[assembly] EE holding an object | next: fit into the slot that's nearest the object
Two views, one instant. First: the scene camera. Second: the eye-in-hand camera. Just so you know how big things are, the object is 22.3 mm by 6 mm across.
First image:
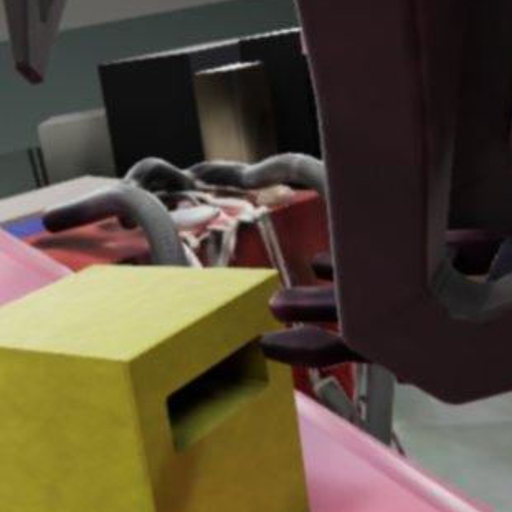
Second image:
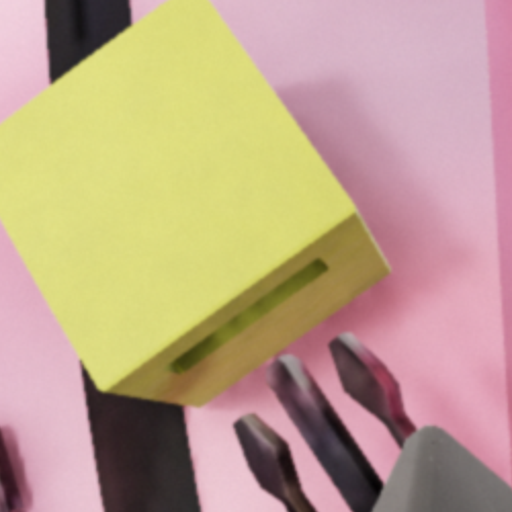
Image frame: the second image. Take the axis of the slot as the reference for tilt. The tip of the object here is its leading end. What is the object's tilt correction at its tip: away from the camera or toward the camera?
The tip needs 3° toward the camera.
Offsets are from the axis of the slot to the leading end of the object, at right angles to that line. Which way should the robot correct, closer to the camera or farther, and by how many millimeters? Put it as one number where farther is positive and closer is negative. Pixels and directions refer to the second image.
+13.1 mm
